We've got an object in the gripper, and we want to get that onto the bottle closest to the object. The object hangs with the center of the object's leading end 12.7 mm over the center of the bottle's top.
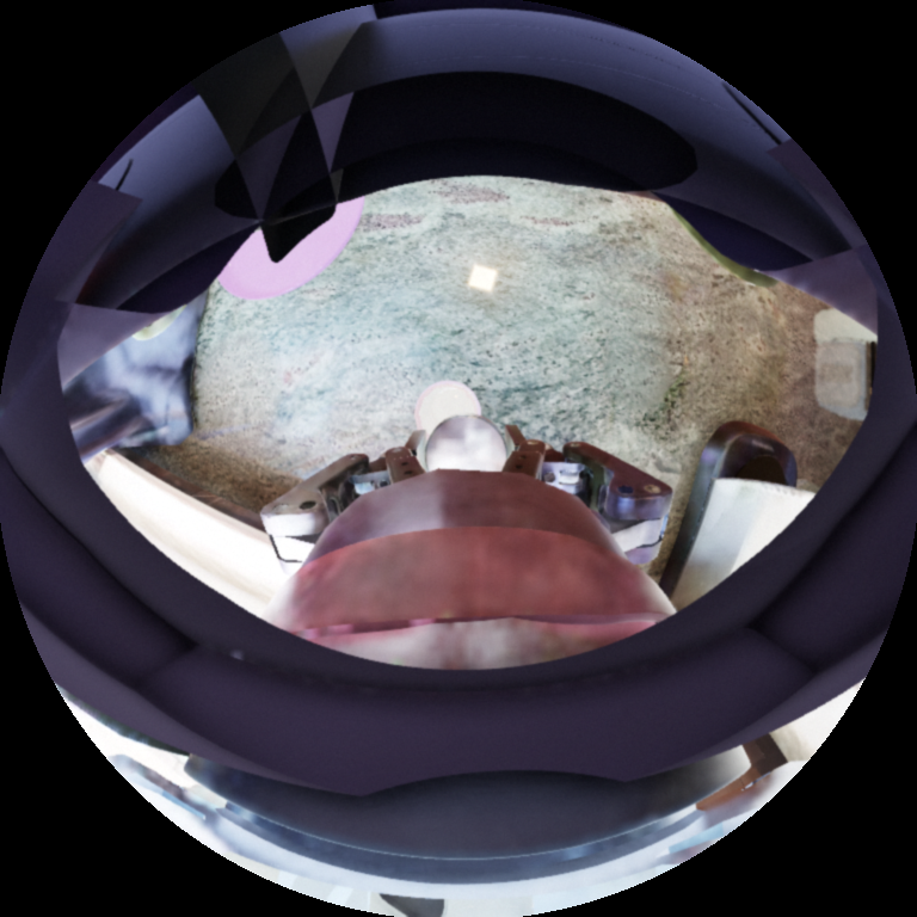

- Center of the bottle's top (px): [446, 415]
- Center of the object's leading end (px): [466, 452]
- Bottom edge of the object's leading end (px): [466, 489]
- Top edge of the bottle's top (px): [446, 383]
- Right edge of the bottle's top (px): [478, 415]
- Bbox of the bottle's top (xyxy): [414, 383, 477, 446]
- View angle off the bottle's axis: 6°
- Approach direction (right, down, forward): [0.03, -0.21, 0.98]
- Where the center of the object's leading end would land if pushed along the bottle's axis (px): [466, 448]

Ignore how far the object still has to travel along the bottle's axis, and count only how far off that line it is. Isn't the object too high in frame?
No

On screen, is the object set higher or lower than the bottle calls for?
lower
